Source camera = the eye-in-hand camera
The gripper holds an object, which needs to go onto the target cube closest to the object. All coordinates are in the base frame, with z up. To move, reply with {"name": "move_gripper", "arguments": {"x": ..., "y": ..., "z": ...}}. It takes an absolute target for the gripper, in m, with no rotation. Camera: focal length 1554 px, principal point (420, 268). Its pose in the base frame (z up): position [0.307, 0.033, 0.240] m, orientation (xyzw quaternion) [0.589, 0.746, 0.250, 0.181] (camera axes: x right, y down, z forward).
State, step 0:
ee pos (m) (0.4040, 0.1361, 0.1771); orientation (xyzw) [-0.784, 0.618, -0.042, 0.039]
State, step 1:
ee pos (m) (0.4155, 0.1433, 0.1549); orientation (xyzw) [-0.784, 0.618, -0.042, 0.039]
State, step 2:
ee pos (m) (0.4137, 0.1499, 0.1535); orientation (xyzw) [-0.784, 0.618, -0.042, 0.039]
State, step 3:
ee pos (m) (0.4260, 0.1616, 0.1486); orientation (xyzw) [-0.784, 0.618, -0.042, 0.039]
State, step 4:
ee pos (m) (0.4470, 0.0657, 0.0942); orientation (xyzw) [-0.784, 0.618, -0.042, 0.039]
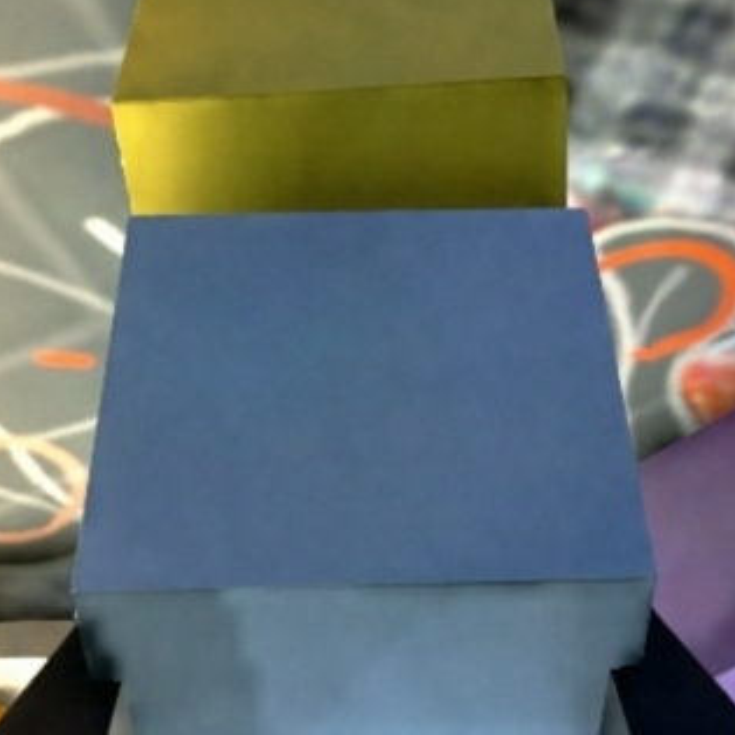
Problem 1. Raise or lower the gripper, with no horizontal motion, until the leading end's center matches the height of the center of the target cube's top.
{"name": "move_gripper", "arguments": {"x": 0.4470, "y": 0.0657, "z": 0.0822}}
